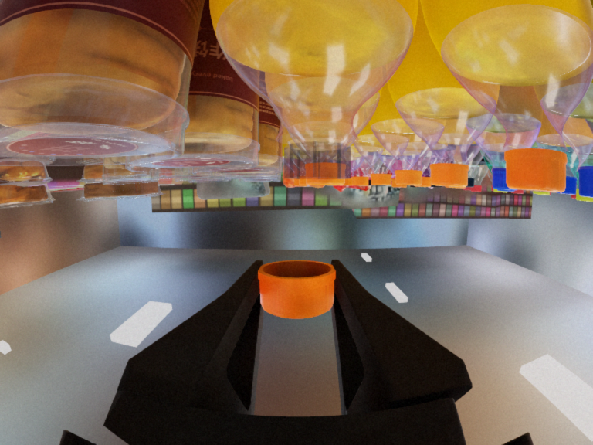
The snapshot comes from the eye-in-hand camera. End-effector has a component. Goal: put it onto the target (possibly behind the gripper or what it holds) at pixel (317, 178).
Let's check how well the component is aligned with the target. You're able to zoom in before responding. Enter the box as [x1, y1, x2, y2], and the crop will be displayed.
[190, 130, 400, 340]
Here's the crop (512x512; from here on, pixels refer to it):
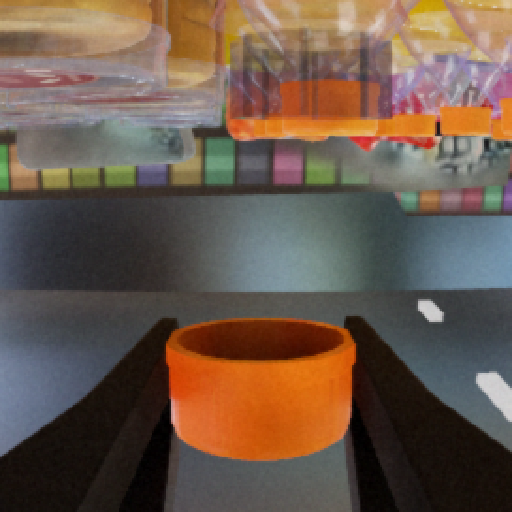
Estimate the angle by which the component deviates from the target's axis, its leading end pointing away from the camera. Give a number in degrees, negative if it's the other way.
4
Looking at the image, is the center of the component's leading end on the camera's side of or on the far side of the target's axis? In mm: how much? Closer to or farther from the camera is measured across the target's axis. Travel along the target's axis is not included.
Unclear from this view: somewhere between 10.0 mm to the camera's side and 15.0 mm to the far side. A closer look or another angle would help.
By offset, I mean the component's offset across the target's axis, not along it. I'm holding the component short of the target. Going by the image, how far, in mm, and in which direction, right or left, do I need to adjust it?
8.0 mm, right
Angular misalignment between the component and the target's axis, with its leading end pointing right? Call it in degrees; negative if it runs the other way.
0
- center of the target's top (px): (310, 118)
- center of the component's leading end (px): (260, 337)
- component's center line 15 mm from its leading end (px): (261, 422)
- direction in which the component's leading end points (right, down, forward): [-0.01, -1.00, -0.07]
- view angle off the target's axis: 88 deg
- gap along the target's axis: 35.8 mm
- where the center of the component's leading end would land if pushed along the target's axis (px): (260, 117)
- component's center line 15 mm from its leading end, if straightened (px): (260, 419)
